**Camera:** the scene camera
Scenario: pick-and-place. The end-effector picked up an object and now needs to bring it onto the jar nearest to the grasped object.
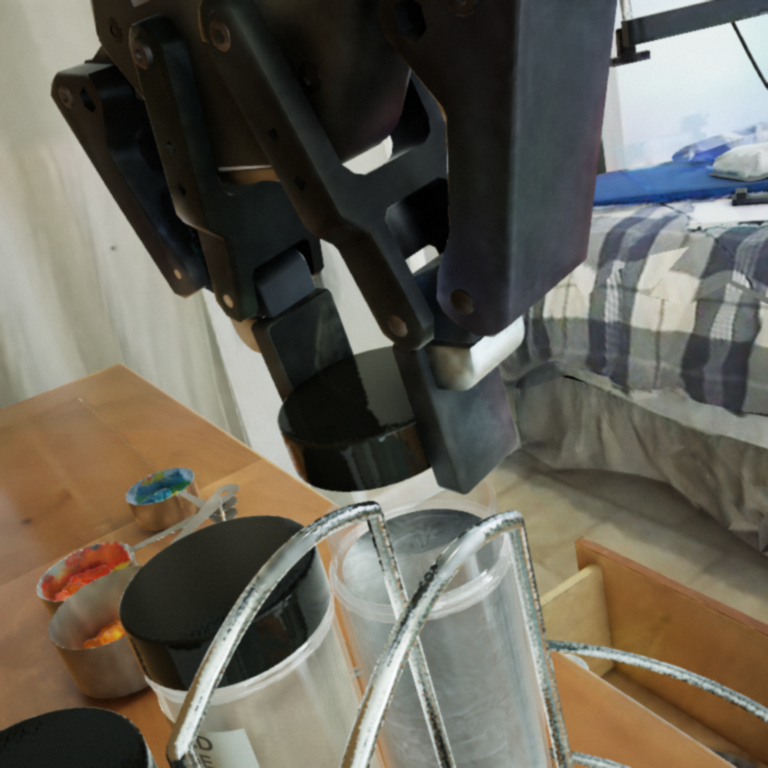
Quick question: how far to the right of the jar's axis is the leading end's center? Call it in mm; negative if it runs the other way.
-1.9
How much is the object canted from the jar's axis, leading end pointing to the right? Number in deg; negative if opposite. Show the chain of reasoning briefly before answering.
Leading end at (381, 434)
10 mm back along its center line: (369, 399)
If it were straight, that would be at (372, 396)
The difference has a component of 3.0 px to the left
At about 4.3 px/mm, that's 3.0 / 4.3 = 0.7 mm
Its tail end leans asin(0.7 / 10) = 4° that way, so its leading end points to the right
=> 4
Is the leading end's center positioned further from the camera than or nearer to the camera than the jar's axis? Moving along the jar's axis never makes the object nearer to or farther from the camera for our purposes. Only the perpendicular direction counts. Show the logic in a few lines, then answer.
Leading end at (381, 434), jar at (408, 506)
Gap along the axis ≈ 12.6 mm
Pushed straight on, it lands at (393, 479)
Its miss has a component of 29.5 px further from the camera
Scale that way ≈ 2.13 px/mm
Offset = 29.5 / 2.13 = 13.8 mm
=> Further
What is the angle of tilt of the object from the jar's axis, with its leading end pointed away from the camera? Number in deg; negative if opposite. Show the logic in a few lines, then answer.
If it were straight, the object would be seen about 65° from end-on
It's seen about 60° from end-on
Its tail end leans 65 - 60 = 5° nearer to the camera, so its leading end points further from the camera
=> 5
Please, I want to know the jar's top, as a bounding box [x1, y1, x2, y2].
[322, 461, 494, 560]
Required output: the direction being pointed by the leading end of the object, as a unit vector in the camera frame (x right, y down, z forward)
[0.28, 0.85, 0.45]
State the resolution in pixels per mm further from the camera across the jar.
2.3
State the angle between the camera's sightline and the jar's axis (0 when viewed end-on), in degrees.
59
